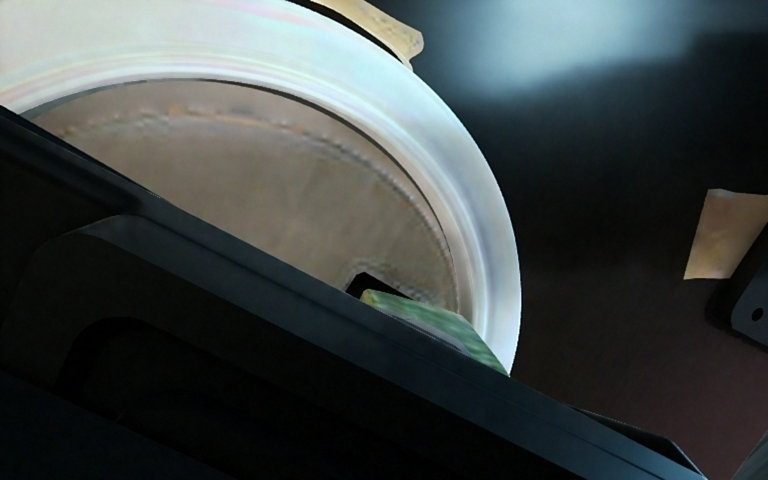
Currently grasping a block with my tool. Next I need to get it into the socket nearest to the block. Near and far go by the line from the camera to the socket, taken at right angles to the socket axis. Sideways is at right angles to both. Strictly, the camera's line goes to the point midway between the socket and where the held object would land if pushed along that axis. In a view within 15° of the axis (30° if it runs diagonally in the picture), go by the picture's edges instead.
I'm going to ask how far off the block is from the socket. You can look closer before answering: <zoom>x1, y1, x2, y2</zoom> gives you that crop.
<zoom>190, 140, 530, 480</zoom>
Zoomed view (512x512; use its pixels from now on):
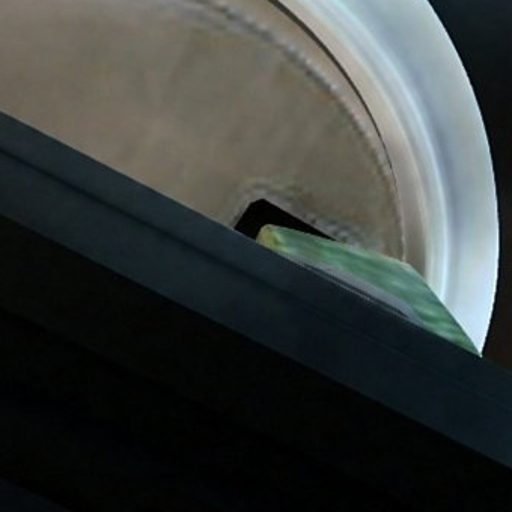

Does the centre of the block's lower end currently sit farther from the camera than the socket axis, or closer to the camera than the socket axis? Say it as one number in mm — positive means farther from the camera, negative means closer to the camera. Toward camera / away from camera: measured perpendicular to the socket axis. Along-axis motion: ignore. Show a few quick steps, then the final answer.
Leading end at (305, 314), socket at (274, 311)
Gap along the axis ≈ 15.5 mm
Pushed straight in, it lands at (279, 273)
Its miss has a component of 29.4 px closer to the camera
Scale that way ≈ 4.38 px/mm
Offset = 29.4 / 4.38 = 6.7 mm
Final answer: -6.7

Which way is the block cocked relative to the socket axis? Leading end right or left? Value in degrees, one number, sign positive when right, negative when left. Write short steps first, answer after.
Leading end at (305, 314)
10 mm back along its center line: (321, 347)
If it were straight, that would be at (325, 345)
The difference has a component of 3.7 px left
At about 6.19 px/mm, that's 3.7 / 6.19 = 0.6 mm
Its rear end leans asin(0.6 / 10) = 3° that way, so its leading end points right
Final answer: +3

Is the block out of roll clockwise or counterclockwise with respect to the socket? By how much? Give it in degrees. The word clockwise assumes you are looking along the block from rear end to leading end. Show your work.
Across its leading end, its midline runs from (272, 385) to (340, 240)
Matched to the socket, that would run from (257, 379) to (355, 246)
So it's rolled about 13° counterclockwise
Final answer: 13 degrees counterclockwise

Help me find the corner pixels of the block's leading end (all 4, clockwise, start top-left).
(261, 217), (412, 261), (344, 399), (195, 369)

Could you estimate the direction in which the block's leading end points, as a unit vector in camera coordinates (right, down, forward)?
[-0.25, -0.35, 0.90]
